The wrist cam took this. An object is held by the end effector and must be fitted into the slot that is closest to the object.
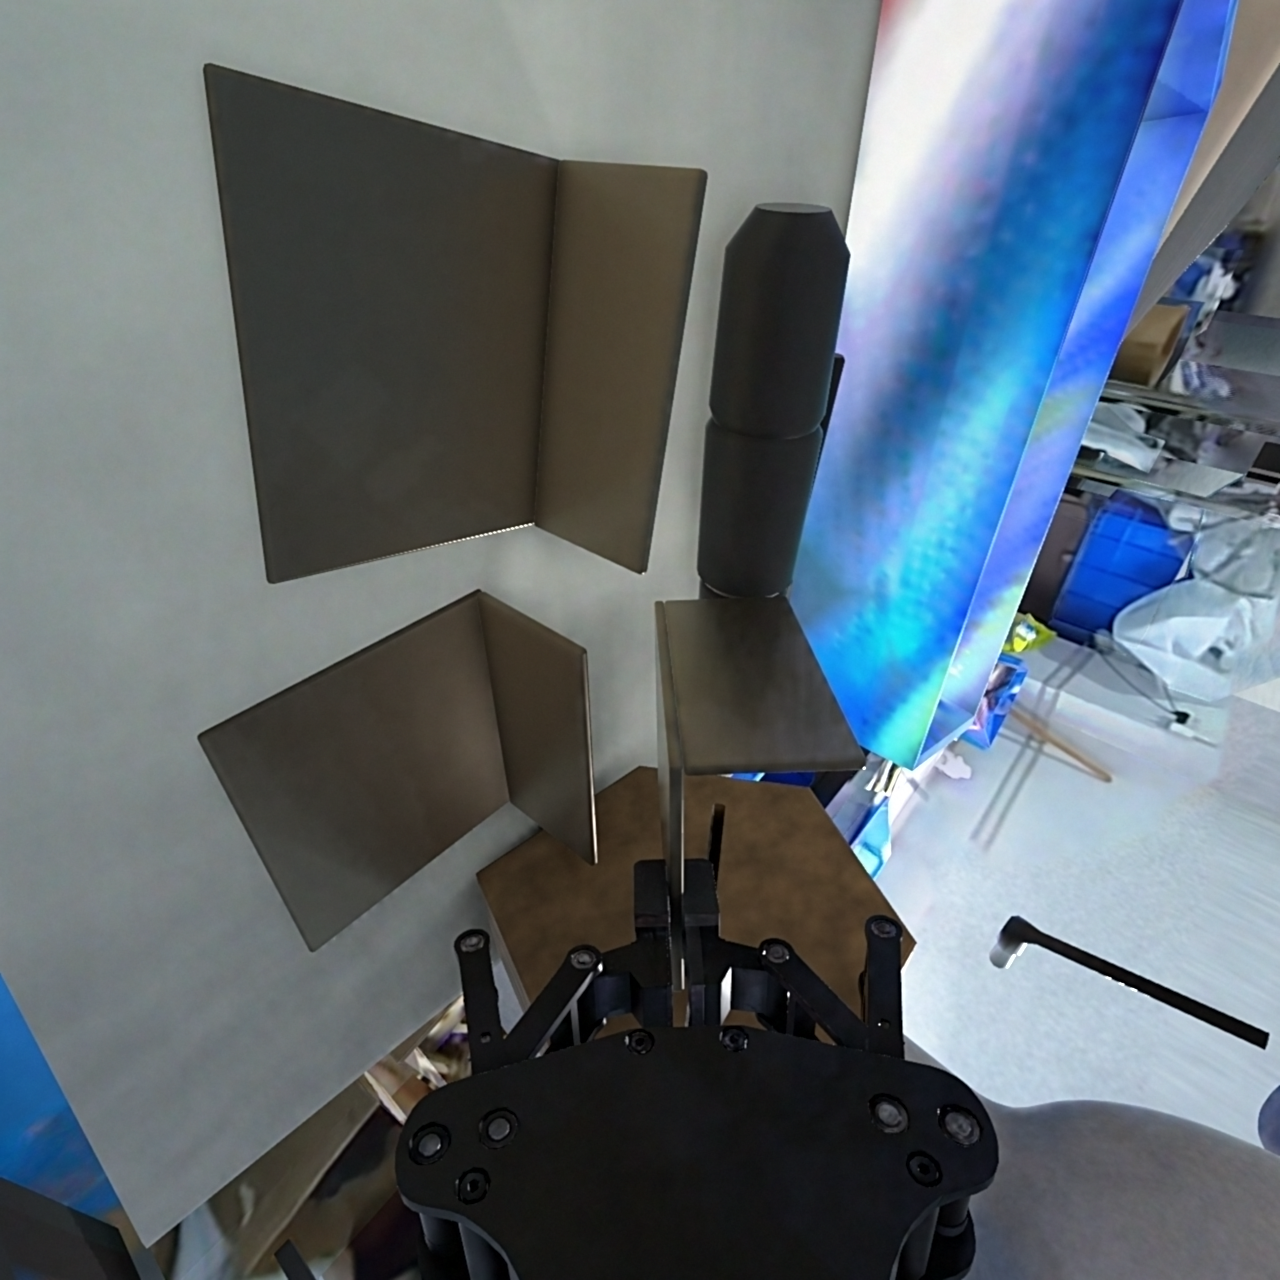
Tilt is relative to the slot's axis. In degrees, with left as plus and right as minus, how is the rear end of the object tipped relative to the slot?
+2°
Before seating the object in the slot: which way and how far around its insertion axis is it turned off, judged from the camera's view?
counterclockwise 12°
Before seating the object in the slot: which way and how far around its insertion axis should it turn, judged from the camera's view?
clockwise 12°
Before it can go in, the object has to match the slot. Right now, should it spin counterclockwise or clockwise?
clockwise
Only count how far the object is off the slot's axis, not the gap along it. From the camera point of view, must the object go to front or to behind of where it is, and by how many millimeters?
To front, 1.5 mm
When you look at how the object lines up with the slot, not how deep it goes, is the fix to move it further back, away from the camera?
No
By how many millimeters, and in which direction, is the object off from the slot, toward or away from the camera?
1.5 mm away from the camera
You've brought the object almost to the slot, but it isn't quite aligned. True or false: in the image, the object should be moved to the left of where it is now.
False
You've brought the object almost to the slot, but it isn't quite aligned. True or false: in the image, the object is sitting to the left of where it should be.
True
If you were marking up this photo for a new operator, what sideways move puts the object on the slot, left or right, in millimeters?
Right, 12.0 mm
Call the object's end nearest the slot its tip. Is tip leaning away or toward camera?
toward
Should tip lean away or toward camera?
away
